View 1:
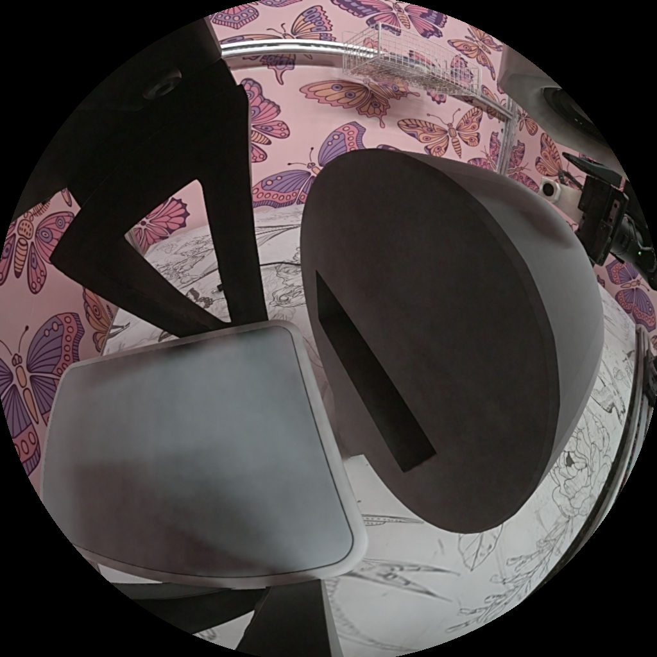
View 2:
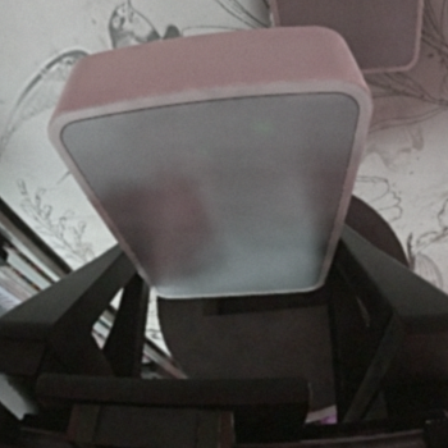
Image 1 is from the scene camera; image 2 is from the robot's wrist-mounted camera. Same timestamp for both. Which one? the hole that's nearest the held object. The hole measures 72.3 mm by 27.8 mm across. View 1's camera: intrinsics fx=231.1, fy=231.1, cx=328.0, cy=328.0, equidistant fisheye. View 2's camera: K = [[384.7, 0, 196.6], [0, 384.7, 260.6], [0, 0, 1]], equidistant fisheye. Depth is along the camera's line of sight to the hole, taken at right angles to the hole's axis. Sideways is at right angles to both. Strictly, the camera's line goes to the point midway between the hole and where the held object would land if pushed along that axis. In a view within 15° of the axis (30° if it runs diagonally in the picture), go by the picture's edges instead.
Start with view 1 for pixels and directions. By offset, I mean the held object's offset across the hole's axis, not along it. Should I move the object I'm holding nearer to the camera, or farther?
I should move it farther.
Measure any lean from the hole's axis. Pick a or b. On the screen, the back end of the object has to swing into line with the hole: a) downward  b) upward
a
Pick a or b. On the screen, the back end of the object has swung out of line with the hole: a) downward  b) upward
b
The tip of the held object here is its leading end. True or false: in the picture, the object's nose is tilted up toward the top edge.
False
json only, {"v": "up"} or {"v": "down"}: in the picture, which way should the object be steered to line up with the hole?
{"v": "up"}
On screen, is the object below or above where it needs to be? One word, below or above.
below
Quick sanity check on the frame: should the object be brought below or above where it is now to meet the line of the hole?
Above
